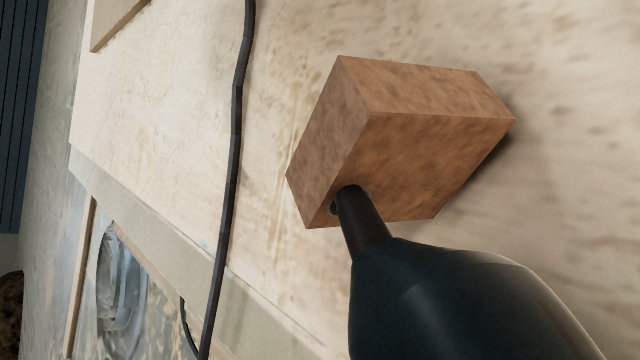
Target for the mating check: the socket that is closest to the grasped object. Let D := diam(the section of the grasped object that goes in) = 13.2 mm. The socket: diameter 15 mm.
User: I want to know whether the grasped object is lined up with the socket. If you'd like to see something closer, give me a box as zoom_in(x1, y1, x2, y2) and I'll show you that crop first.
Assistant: zoom_in(260, 110, 470, 320)
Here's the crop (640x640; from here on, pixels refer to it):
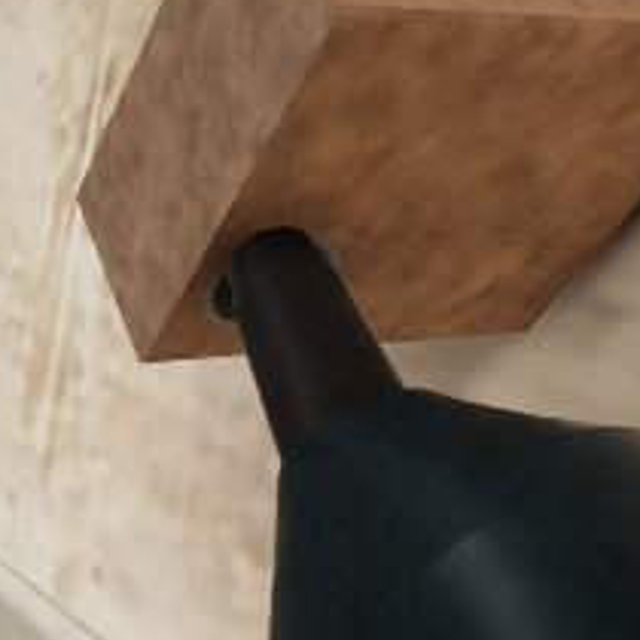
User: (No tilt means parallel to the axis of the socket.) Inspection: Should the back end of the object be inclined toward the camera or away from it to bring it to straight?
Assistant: The back end should be inclined 6° away from the camera.
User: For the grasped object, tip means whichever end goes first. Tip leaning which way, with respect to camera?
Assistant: Away from the camera.
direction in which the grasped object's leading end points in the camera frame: [-0.28, -0.71, 0.64]
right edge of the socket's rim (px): (331, 256)
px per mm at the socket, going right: 8.7
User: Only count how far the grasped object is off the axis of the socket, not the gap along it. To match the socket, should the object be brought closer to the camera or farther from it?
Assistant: Farther
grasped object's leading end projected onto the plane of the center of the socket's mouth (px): (268, 253)
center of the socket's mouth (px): (271, 283)
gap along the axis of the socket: 0.5 mm
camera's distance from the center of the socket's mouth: 16.4 cm
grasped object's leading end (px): (269, 256)
